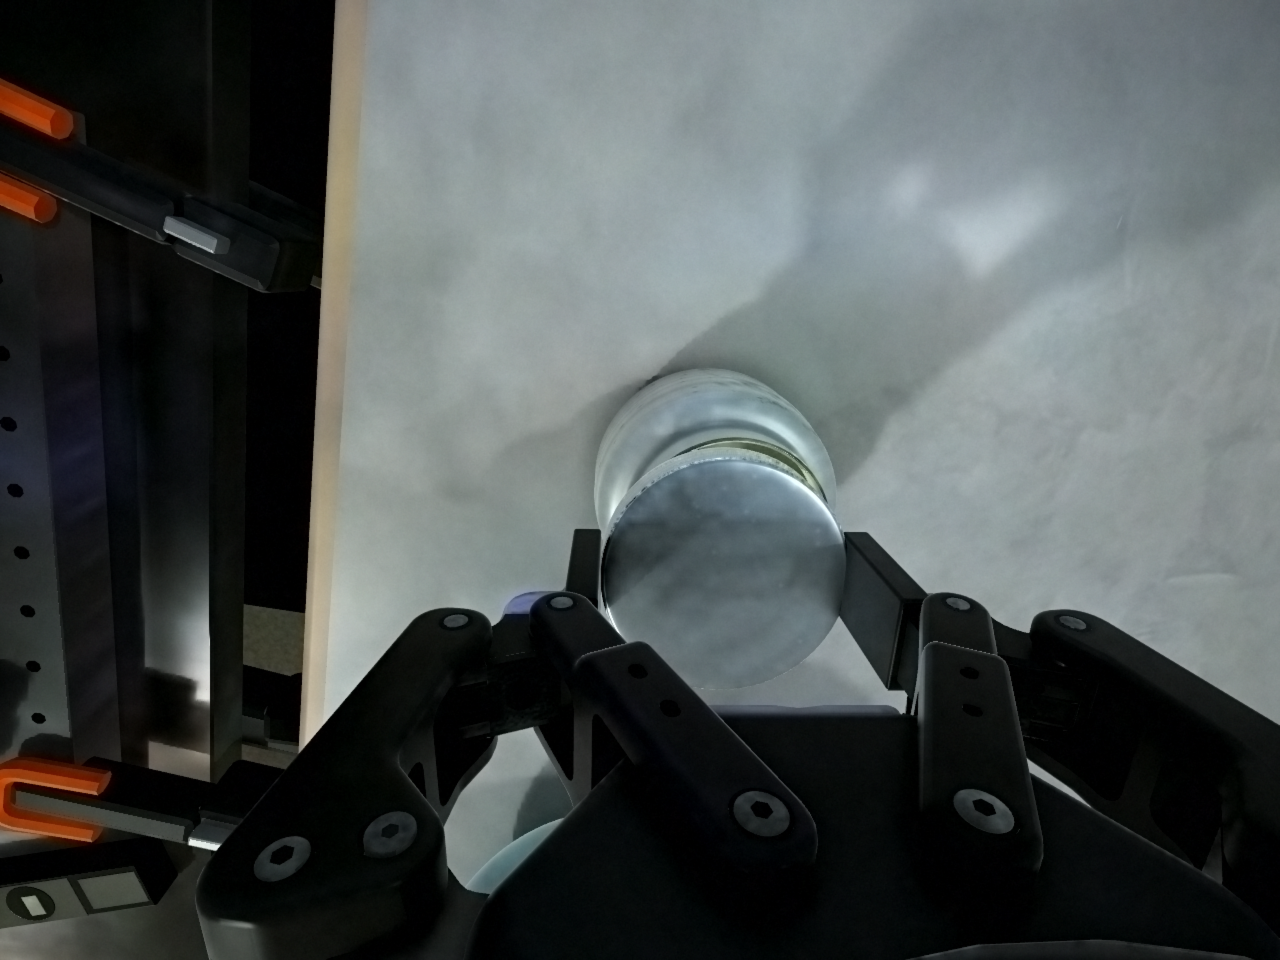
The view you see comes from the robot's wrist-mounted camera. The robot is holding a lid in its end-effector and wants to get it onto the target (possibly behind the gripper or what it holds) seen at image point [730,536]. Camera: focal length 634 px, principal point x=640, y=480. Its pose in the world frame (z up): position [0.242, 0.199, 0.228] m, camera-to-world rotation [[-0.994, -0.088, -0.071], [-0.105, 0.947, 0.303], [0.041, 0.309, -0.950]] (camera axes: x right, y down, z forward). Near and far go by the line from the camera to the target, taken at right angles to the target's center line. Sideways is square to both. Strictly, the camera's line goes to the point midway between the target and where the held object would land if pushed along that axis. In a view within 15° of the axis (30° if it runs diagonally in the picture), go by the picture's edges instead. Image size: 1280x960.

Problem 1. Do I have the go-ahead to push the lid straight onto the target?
Not yet. Tilt the lid's tail end 3.9° away from the camera, pivoting on its leading end. Shift the lid 5.7 mm right. Then slide it straight on.
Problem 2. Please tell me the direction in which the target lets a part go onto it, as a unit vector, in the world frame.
[0.00, 0.00, -1.00]
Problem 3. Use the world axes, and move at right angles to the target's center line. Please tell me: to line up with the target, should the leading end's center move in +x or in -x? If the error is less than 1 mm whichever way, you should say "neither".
-x
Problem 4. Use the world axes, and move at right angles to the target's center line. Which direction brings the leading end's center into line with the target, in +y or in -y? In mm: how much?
2.9 mm -y
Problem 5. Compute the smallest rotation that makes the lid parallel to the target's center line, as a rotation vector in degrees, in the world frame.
[-4, -2, 0]
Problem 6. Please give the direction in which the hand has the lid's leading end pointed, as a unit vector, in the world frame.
[-0.03, 0.06, -1.00]
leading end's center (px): x=718, y=561
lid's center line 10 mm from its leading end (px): x=724, y=576
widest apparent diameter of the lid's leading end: 235 px
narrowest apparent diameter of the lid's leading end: 218 px
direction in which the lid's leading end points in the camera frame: [-0.02, -0.25, 0.97]
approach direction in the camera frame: [-0.04, -0.31, 0.95]
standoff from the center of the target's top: 11.6 mm
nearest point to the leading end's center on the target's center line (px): x=738, y=553
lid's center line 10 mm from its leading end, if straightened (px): x=725, y=578
